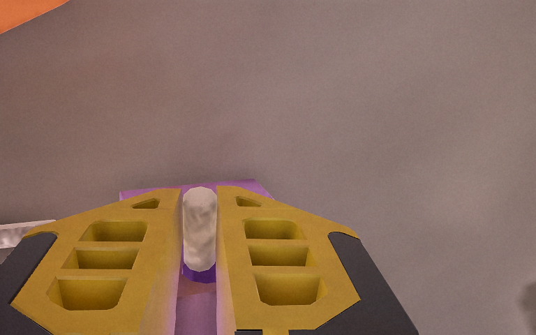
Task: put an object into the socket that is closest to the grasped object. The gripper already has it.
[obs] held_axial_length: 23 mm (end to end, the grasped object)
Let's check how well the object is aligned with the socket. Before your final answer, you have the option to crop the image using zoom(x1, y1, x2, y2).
zoom(140, 130, 310, 300)
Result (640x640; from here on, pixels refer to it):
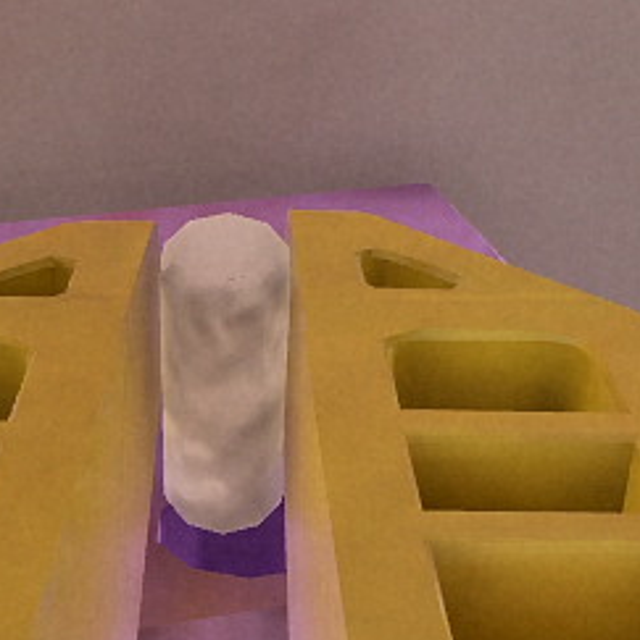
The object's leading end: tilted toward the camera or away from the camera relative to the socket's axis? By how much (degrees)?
23° away
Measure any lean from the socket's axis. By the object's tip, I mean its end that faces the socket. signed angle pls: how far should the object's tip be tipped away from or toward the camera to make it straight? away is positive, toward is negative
-23°
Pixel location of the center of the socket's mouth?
[251, 527]
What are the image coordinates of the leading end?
[225, 493]
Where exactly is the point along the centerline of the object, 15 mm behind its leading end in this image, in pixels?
[225, 340]
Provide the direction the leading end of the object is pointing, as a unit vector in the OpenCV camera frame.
[-0.08, 0.72, 0.69]
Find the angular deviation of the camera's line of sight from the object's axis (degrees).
38
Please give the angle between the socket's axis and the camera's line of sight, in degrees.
60
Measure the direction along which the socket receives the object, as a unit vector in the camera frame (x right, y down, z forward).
[-0.05, 0.93, 0.35]
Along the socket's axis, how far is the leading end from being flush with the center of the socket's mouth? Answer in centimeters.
0.22 cm
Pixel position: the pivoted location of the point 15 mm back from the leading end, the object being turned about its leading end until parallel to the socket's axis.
[228, 283]
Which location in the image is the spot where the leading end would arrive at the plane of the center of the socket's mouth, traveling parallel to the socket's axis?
[224, 523]
